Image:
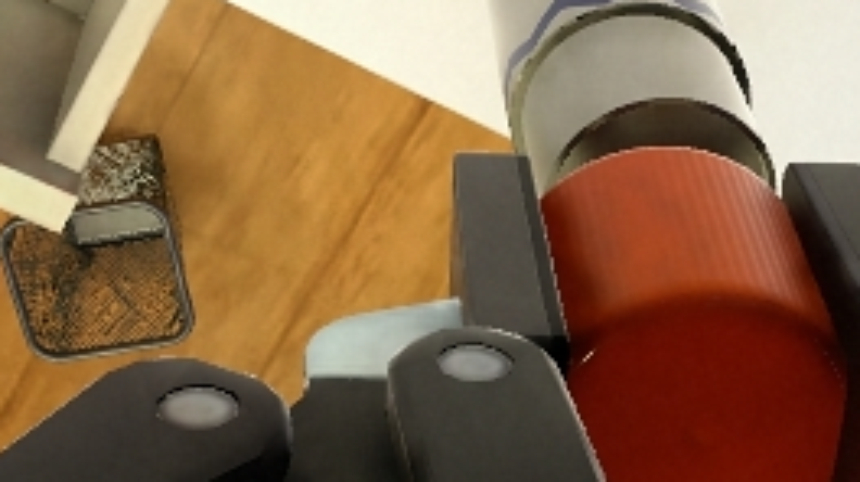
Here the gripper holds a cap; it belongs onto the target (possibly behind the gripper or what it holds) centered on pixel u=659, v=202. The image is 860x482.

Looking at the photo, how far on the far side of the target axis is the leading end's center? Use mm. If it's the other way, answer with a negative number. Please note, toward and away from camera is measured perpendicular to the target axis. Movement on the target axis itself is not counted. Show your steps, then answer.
Leading end at (652, 275), target at (659, 202)
Gap along the axis ≈ 16.2 mm
Pushed straight on, it lands at (625, 187)
Its miss has a component of 23.7 px toward the camera
Scale that way ≈ 8.59 px/mm
Offset = 23.7 / 8.59 = 2.8 mm
Answer: -2.8
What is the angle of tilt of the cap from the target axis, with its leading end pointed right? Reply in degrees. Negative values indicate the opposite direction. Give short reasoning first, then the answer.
Leading end at (652, 275)
20 mm back along its center line: (687, 404)
If it were straight, that would be at (691, 406)
The difference has a component of 3.4 px left
At about 12.3 px/mm, that's 3.4 / 12.3 = 0.3 mm
Its tail end leans asin(0.3 / 20) = 1° that way, so its leading end points right
Answer: +1
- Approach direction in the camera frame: [-0.03, -0.48, 0.88]
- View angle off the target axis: 32 deg
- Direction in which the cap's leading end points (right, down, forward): [-0.01, -0.47, 0.88]
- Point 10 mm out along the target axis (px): (676, 255)
